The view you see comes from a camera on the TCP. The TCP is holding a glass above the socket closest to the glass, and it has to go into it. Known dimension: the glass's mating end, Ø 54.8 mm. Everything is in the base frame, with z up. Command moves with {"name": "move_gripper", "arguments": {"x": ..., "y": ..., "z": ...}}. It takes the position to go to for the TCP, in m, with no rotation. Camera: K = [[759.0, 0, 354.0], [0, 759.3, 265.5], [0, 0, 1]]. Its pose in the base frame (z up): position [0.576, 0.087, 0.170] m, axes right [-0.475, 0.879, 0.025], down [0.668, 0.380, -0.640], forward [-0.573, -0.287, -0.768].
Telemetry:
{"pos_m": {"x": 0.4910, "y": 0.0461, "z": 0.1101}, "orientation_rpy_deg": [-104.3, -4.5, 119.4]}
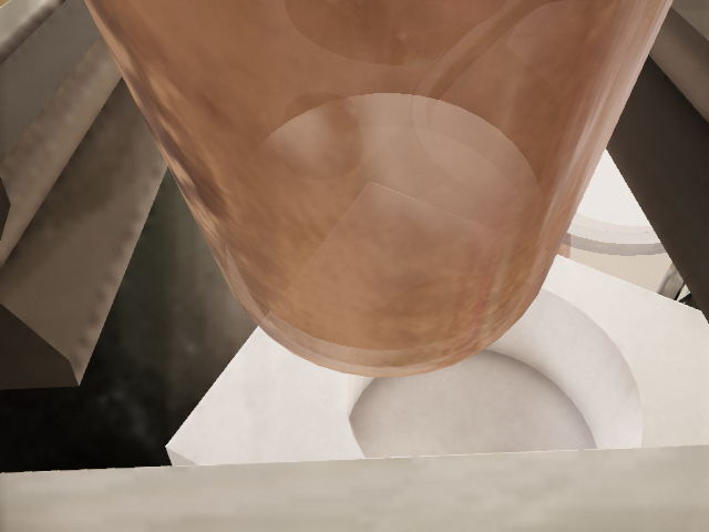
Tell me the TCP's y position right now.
0.0461 m
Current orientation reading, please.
[-104.3, -4.5, 119.4]
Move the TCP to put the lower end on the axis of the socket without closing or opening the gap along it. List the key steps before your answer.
Now at {"x": 0.4910, "y": 0.0461, "z": 0.1101}
Move by {"x": -0.0049, "y": 0.0227, "z": 0.0000}
x: 0.4910 - 0.0049 = 0.4861
y: 0.0461 + 0.0227 = 0.0688
z: 0.1101 + 0.0000 = 0.1101
So: {"name": "move_gripper", "arguments": {"x": 0.4861, "y": 0.0688, "z": 0.1101}}
